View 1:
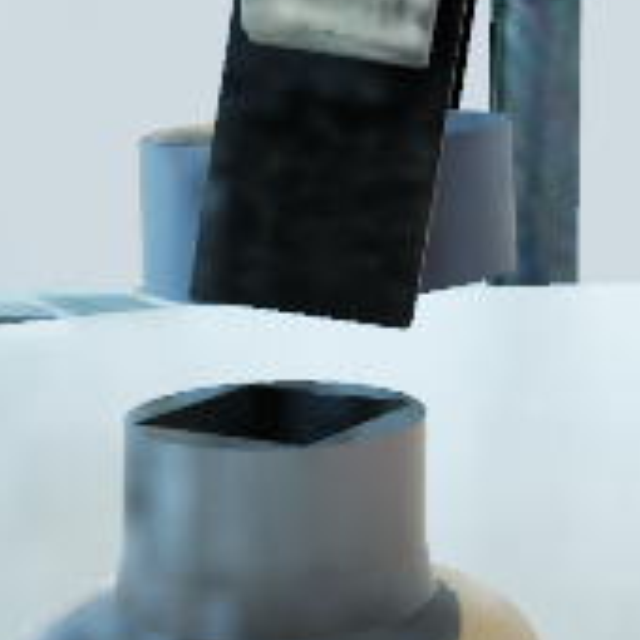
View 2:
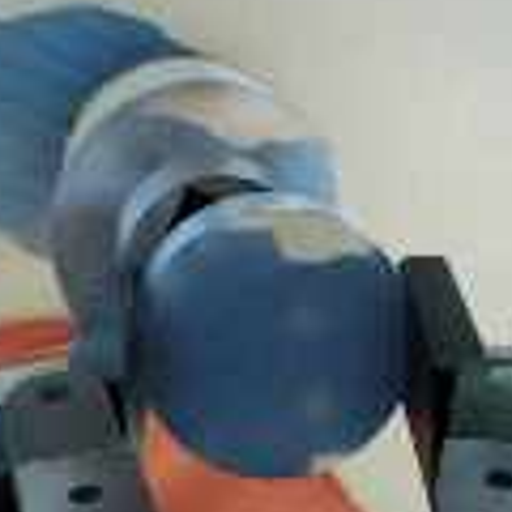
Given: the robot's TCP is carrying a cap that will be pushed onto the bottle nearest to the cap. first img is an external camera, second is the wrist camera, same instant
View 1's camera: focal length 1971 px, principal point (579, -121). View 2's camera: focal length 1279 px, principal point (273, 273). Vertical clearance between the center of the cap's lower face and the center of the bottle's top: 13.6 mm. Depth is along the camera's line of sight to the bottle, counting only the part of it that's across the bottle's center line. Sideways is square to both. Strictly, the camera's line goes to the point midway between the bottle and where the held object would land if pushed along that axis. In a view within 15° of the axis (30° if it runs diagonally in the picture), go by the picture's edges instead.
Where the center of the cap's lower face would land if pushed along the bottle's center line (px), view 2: (254, 299)
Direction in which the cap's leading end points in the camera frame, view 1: [0.05, 1.00, -0.04]
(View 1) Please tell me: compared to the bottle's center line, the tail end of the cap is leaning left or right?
Left
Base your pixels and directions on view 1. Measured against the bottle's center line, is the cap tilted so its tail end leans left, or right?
Left
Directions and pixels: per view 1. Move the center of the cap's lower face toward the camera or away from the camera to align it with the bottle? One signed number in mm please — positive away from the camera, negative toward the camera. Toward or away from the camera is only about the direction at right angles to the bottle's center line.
-4.6
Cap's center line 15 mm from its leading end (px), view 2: (278, 345)
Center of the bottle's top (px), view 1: (276, 412)
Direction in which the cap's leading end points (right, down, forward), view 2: [-0.13, -0.18, 0.97]
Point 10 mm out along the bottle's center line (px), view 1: (277, 315)
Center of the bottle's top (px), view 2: (220, 270)
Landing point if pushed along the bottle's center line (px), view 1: (331, 401)
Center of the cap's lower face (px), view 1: (332, 272)
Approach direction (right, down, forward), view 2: [-0.13, -0.23, 0.96]
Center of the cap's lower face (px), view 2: (265, 321)
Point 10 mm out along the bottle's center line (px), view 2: (227, 285)
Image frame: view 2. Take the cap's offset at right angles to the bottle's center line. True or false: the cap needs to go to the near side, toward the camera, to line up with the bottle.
True
